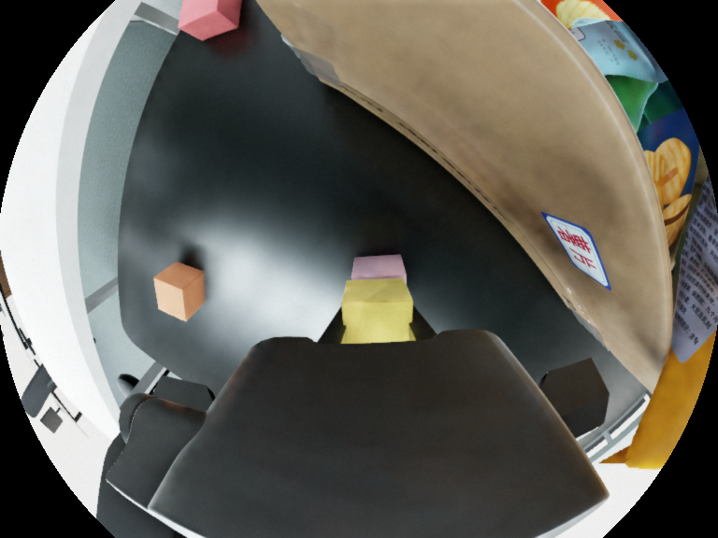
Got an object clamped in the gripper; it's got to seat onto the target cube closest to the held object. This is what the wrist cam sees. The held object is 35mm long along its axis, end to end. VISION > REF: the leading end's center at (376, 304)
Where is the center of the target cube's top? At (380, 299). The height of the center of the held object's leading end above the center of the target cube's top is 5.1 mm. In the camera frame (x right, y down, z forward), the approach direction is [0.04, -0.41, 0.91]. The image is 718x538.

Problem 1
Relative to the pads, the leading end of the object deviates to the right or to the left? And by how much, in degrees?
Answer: 0°
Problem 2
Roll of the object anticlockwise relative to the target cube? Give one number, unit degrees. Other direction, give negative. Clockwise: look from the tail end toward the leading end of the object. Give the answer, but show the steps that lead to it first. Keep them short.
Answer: Across its leading end, its midline runs from (348, 305) to (403, 303)
Matched to the target cube, that would run from (348, 306) to (403, 302)
So it's rolled about 2° clockwise
So: -2
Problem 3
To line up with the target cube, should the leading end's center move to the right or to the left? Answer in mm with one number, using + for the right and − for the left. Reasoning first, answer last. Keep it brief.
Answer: Leading end at (376, 304), target cube at (380, 299)
Gap along the axis ≈ 5.1 mm
Pushed straight on, it lands at (376, 300)
Its miss has a component of 4.4 px to the left
Scale that way ≈ 1.54 px/mm
Offset = 4.4 / 1.54 = 2.9 mm
So: 2.9
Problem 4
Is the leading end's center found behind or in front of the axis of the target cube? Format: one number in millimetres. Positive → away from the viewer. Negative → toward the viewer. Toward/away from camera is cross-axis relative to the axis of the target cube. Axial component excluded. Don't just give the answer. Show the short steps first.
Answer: Leading end at (376, 304), target cube at (380, 299)
Gap along the axis ≈ 5.1 mm
Pushed straight on, it lands at (376, 300)
Its miss has a component of 0.5 px away from the viewer
Scale that way ≈ 1.31 px/mm
Offset = 0.5 / 1.31 = 0.4 mm
So: 0.4
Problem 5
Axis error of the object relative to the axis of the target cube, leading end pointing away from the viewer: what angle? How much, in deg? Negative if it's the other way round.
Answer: 8
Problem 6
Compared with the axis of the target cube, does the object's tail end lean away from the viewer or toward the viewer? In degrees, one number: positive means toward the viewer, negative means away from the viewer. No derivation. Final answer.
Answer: 8
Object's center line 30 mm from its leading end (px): (377, 327)
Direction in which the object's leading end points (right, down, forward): [0.04, -0.27, 0.96]
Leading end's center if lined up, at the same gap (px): (380, 303)
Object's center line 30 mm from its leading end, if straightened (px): (377, 334)
